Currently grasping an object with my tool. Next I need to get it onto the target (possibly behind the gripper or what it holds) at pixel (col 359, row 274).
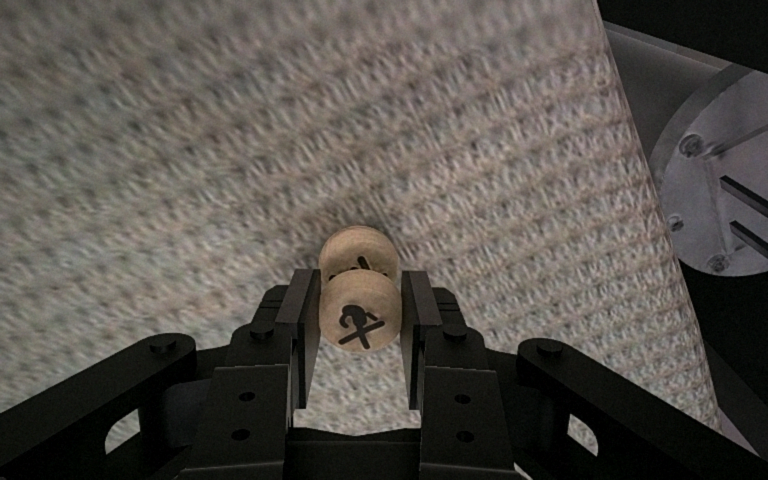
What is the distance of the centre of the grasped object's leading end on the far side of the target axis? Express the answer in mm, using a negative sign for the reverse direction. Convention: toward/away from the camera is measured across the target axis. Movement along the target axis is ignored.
+3
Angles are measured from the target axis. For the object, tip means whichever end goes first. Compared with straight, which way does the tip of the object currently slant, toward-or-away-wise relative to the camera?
Toward the camera
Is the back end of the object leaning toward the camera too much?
No
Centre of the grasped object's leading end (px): [361, 299]
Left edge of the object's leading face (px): [321, 302]
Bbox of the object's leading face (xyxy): [320, 267, 401, 329]
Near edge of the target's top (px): [356, 241]
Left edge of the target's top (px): [320, 279]
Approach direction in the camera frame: [-0.10, -0.49, 0.86]
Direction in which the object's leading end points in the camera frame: [-0.02, -0.54, 0.84]
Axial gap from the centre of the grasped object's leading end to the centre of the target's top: 8 mm
